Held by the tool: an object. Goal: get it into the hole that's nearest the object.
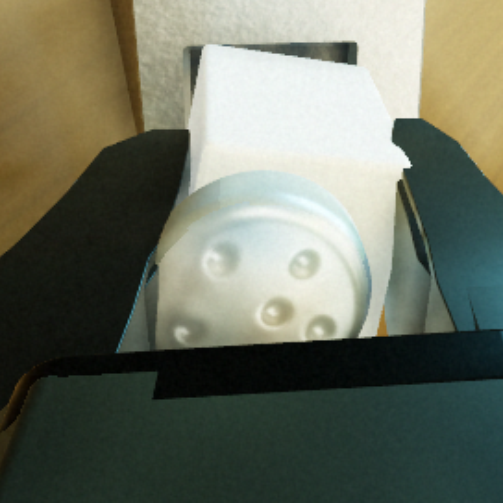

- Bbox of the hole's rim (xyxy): [177, 40, 357, 200]
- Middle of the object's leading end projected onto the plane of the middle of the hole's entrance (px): (272, 121)
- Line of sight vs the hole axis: 26°

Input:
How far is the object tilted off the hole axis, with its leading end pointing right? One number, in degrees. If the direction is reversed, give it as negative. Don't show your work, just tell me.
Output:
-1
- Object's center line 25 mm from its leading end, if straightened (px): (276, 198)
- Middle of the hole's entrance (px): (271, 122)
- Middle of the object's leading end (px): (272, 133)
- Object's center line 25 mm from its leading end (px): (277, 177)

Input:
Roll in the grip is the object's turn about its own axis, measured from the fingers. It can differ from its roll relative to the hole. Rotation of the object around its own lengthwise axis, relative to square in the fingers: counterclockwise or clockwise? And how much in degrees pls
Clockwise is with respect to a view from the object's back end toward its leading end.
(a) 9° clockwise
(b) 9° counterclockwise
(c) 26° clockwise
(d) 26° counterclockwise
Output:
a
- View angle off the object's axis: 18°

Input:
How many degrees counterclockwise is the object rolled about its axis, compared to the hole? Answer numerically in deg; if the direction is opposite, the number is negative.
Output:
-11

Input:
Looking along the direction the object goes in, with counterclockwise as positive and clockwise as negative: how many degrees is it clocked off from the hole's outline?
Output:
-11°

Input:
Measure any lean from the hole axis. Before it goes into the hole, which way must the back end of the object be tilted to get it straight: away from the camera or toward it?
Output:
The back end must be tilted 9° away from the camera.

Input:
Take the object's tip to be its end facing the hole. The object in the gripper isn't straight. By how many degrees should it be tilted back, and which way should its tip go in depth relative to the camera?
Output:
9°, tip toward the camera
